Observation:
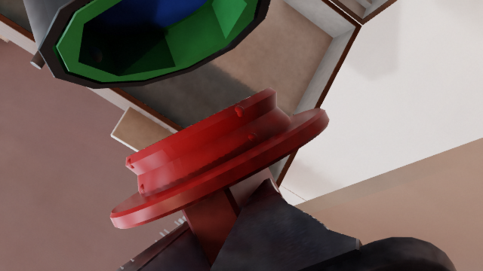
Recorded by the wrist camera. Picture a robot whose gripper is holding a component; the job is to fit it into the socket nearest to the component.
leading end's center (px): (198, 121)
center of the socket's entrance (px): (163, 32)
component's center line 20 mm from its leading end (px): (234, 193)
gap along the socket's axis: 26 mm
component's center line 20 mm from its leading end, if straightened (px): (226, 197)
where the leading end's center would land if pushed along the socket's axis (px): (165, 33)
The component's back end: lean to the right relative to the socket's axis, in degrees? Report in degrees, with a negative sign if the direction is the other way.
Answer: 6
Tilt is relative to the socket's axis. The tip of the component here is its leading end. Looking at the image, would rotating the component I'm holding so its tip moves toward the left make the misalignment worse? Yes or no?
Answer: Yes
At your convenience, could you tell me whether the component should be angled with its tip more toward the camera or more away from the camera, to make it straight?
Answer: Away
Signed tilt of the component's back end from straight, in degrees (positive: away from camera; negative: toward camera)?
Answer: +17°
